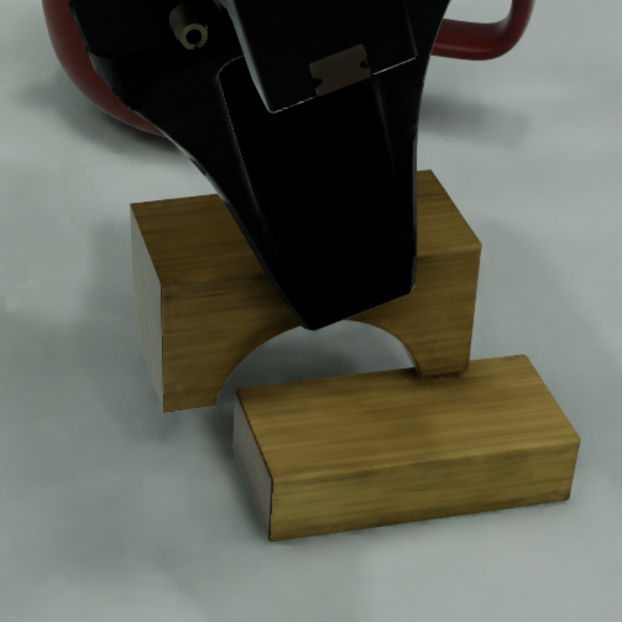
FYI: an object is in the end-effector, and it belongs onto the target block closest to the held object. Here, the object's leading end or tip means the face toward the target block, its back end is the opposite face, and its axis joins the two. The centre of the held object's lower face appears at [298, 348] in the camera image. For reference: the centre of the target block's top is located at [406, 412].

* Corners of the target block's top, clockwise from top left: [232, 386], [527, 351], [584, 439], [271, 481]
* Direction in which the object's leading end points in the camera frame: [-0.02, 0.80, 0.60]
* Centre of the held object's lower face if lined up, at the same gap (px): [406, 408]
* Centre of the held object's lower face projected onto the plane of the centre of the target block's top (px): [298, 352]

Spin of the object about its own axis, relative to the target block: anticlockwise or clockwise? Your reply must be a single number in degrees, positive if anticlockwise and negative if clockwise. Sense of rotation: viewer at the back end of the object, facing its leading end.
-0.1

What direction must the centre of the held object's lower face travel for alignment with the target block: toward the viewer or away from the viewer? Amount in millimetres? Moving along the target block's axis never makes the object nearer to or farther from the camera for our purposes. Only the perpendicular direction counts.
16.0 mm toward

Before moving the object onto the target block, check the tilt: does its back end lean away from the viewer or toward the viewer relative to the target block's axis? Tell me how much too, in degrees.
0.2° toward

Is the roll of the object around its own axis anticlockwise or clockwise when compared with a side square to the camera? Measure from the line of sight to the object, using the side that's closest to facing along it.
Anticlockwise

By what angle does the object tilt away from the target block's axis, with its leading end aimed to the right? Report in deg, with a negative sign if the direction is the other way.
+1.4
